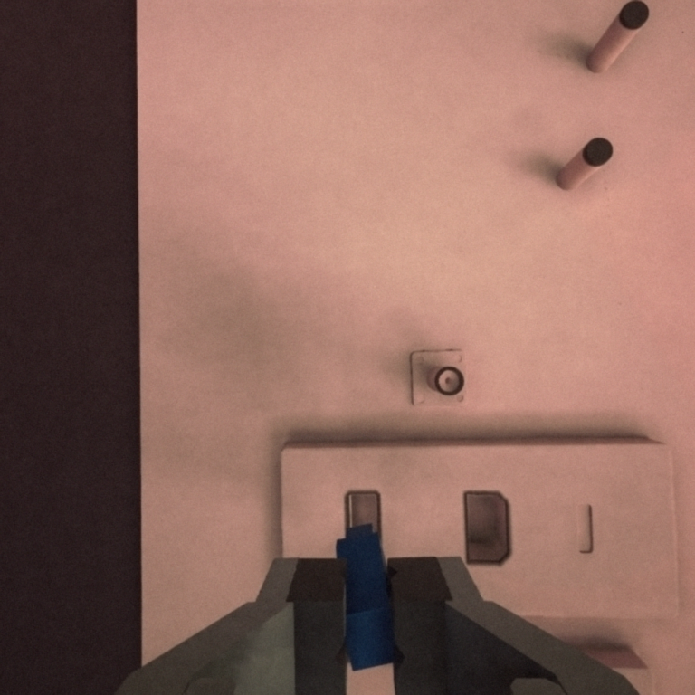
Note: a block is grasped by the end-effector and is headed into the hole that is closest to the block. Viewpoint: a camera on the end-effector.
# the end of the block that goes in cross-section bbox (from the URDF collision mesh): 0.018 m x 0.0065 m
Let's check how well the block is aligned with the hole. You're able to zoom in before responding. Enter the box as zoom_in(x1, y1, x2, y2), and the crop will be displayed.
zoom_in(190, 385, 500, 695)
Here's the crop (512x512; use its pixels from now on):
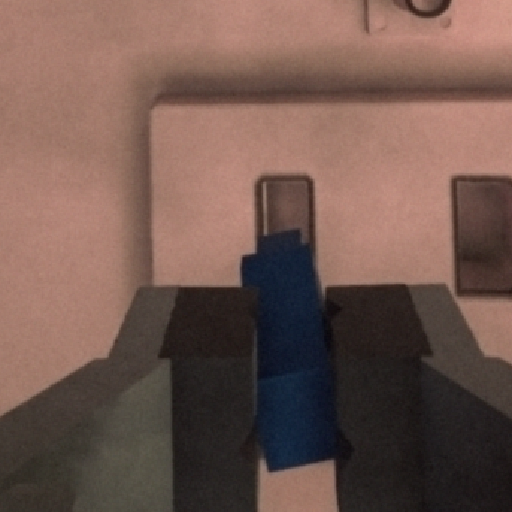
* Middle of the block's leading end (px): (293, 292)
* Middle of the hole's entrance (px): (286, 236)
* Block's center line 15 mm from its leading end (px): (296, 355)
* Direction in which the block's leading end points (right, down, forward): [0.03, 0.04, 1.00]
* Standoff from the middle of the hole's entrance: 26.4 mm
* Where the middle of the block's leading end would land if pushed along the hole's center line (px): (294, 218)
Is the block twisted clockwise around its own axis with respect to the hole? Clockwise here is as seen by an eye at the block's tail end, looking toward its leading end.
No
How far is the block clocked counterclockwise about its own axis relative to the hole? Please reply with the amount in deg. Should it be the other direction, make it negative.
13
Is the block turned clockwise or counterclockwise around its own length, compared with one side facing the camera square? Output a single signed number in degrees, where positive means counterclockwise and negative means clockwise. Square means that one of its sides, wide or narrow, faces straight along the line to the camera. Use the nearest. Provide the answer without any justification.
12
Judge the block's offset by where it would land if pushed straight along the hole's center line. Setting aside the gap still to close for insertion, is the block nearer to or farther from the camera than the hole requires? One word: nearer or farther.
nearer
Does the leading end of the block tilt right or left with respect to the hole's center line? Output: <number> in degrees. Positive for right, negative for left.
-1
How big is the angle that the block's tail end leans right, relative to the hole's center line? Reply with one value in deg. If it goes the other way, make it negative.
1
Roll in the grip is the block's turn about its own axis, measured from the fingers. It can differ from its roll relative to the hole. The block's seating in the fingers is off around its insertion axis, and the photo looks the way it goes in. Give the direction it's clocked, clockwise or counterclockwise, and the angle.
counterclockwise, 13°
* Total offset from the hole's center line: 3.5 mm
